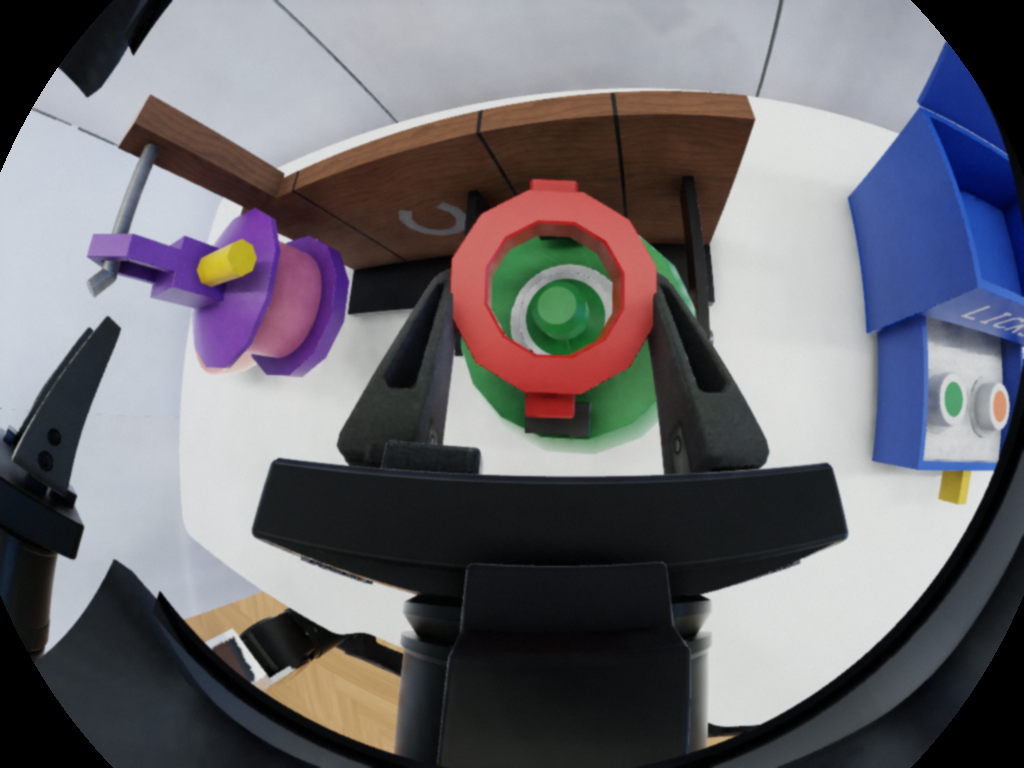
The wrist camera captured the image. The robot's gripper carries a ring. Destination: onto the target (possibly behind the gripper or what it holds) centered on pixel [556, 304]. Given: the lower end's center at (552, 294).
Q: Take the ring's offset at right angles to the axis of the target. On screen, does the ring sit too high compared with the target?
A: Yes

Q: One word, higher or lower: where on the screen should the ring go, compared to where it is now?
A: lower

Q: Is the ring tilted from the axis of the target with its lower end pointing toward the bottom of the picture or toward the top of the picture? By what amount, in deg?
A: up, 9 deg

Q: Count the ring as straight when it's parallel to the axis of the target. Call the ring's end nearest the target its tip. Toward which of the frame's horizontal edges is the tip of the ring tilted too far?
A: Toward the top edge

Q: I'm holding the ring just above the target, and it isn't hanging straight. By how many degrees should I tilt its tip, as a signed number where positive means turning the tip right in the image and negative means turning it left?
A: 15°

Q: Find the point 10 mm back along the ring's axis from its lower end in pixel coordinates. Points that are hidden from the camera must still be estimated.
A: (554, 289)

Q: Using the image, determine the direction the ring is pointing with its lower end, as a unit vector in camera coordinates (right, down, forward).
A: [0.04, -0.08, 1.00]

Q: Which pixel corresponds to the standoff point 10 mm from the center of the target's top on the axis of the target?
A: (551, 296)

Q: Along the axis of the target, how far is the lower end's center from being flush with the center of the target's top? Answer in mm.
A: 10 mm

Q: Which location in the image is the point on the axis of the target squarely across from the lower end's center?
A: (550, 296)

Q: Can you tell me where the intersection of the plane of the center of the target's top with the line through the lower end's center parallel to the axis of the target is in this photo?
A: (558, 303)

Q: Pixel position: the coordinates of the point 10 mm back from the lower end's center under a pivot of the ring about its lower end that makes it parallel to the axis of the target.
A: (545, 284)
